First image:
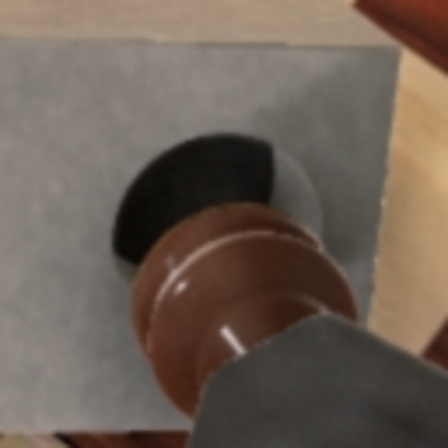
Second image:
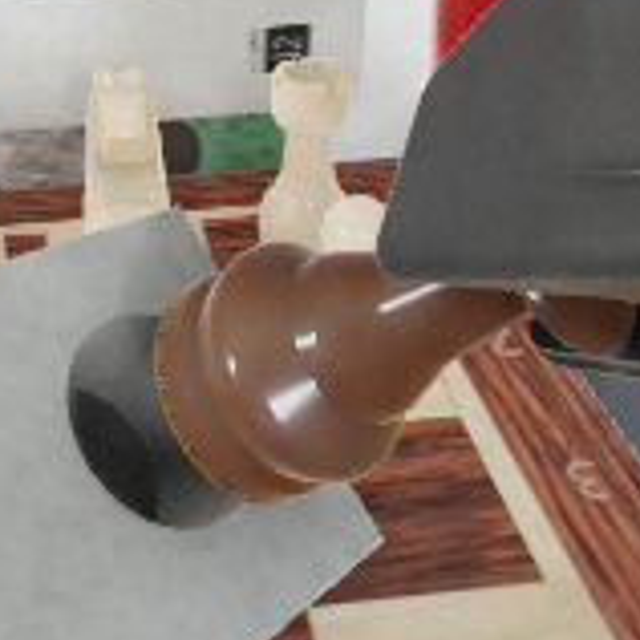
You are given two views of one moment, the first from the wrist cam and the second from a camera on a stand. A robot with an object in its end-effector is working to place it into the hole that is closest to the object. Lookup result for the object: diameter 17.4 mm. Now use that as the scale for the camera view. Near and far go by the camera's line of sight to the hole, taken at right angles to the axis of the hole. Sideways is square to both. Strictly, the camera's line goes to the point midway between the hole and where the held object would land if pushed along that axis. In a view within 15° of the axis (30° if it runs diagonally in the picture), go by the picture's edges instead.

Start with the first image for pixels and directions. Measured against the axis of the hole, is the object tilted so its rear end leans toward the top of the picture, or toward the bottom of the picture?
Down
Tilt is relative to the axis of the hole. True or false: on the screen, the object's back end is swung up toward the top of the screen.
False
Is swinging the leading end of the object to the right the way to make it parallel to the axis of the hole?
Yes
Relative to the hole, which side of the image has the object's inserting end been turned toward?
Left
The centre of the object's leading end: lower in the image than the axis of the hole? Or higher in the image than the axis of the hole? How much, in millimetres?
1.5 mm lower
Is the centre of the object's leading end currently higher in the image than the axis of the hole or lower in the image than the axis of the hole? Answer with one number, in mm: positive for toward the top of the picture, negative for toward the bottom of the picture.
-1.5
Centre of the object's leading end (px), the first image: x=230, y=297
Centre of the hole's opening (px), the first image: x=217, y=236
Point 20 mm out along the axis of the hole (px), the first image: x=277, y=323
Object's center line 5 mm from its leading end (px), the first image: x=248, y=325
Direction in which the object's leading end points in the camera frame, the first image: [-0.23, -0.39, 0.89]
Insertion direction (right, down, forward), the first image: [-0.18, -0.30, 0.93]
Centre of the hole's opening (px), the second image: x=167, y=416
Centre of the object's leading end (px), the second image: x=244, y=388
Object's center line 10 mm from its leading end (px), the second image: x=346, y=340
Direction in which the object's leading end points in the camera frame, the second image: [-0.62, 0.40, 0.68]
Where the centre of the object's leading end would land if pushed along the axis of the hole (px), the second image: x=166, y=438
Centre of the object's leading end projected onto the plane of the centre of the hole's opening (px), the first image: x=201, y=252
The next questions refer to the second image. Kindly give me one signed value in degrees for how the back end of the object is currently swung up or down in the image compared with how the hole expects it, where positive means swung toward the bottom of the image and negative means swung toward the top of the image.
+5.5°
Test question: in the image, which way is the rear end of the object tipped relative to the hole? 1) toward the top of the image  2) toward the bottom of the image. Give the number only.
2
